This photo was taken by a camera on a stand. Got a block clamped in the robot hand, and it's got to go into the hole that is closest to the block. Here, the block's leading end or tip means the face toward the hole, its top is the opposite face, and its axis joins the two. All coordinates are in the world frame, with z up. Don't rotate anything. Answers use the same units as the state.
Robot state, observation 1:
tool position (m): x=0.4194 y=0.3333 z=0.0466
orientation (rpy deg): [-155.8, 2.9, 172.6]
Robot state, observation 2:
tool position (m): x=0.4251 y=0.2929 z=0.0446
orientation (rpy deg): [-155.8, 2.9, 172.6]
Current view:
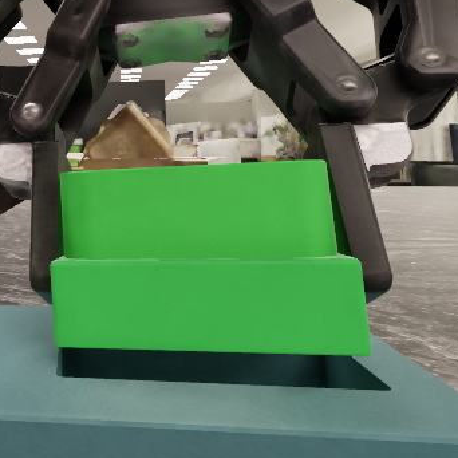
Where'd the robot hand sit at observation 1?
x=0.4194 y=0.3333 z=0.0466
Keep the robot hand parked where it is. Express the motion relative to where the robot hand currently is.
x=0.0000 y=0.0000 z=0.0000
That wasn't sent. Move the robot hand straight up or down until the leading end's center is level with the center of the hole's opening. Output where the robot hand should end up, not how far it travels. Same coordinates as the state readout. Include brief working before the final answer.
Now at x=0.4251 y=0.2929 z=0.0446
Move by x=0.0000 y=0.0000 z=-0.0049
x: 0.4251 + 0.0000 = 0.4251
y: 0.2929 + 0.0000 = 0.2929
z: 0.0446 - 0.0049 = 0.0397
Answer: x=0.4251 y=0.2929 z=0.0397
